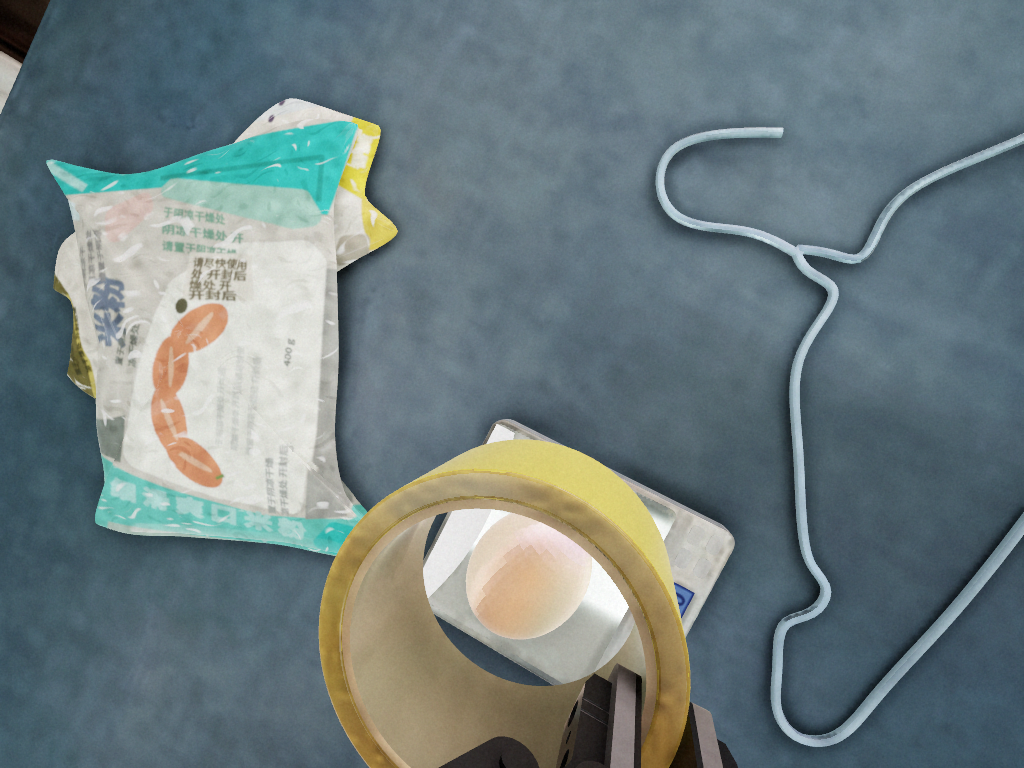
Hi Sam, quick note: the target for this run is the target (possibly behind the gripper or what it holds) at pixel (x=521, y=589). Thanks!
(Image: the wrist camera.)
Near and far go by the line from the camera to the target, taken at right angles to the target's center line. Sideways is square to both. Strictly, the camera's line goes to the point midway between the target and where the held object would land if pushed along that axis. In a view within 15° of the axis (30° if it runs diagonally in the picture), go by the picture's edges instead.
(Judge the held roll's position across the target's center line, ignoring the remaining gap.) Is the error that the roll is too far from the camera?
No

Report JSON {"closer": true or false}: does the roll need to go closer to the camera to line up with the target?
{"closer": false}

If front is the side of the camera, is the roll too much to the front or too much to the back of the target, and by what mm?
Too much to the front, 9.3 mm.

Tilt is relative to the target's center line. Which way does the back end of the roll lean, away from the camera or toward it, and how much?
Away from the camera, 6 degrees.
